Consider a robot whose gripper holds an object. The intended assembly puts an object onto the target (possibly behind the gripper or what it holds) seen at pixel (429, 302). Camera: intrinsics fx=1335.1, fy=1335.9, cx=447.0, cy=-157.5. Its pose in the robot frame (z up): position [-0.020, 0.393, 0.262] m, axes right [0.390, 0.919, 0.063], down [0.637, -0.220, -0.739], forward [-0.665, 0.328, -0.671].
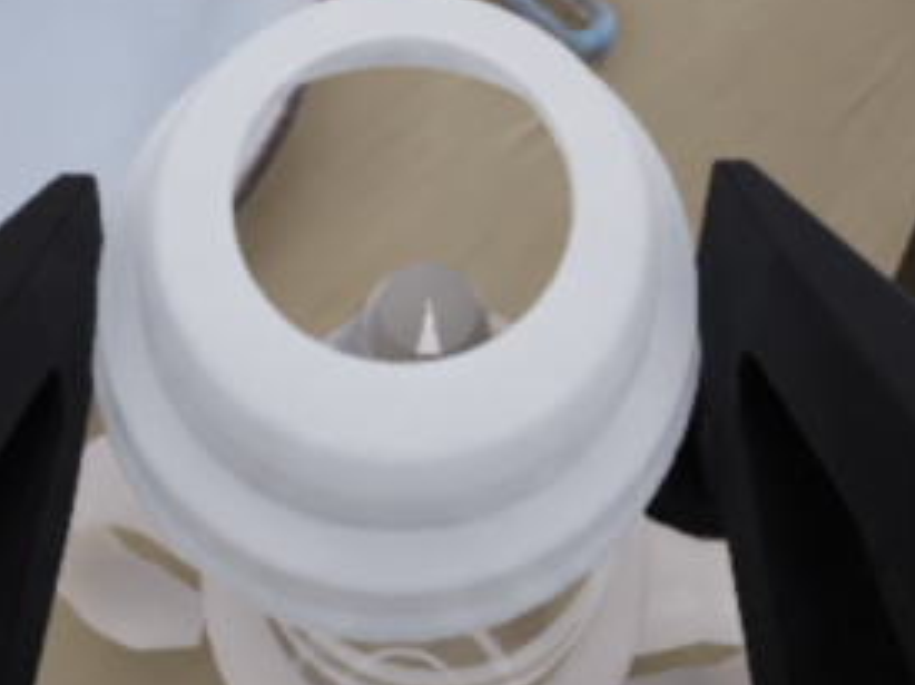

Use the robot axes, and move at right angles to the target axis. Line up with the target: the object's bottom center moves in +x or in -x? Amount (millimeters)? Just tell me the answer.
-x, 4 mm
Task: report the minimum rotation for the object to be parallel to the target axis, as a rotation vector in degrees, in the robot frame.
[-4, -8, 0]
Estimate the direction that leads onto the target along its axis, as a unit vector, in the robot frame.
[0.00, 0.00, -1.00]
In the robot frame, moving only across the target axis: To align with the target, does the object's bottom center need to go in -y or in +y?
+y
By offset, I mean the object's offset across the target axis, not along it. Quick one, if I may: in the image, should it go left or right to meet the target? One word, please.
right
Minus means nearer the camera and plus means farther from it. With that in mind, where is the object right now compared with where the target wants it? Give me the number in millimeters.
-6 mm
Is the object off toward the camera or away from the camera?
toward the camera
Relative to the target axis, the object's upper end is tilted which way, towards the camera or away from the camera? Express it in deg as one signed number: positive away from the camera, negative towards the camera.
-9.2
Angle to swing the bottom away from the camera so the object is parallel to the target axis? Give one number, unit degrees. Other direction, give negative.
-9.2
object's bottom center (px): [398, 301]
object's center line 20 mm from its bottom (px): [404, 207]
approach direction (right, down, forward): [-0.06, 0.74, 0.67]
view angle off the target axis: 28.9°
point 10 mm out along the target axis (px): [435, 246]
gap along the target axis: 10 mm
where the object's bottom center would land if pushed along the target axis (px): [394, 359]
